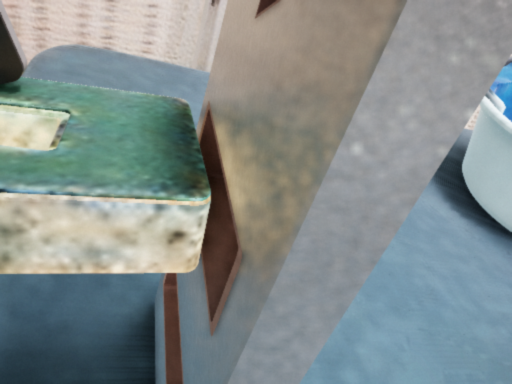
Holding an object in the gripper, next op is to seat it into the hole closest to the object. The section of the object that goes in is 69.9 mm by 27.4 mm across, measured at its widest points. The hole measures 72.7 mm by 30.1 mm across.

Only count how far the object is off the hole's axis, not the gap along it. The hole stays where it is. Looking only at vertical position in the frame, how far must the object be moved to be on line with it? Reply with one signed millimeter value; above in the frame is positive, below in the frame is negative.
-8.1 mm
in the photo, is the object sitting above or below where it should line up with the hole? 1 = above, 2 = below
1
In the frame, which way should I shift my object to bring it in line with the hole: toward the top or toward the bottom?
bottom
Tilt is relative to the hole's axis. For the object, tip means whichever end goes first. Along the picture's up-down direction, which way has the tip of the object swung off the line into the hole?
Upward
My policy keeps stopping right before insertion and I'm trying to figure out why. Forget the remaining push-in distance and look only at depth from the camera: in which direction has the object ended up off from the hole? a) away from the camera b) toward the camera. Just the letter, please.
a
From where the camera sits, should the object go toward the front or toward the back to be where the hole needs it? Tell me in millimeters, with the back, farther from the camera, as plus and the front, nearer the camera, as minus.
-9.3 mm
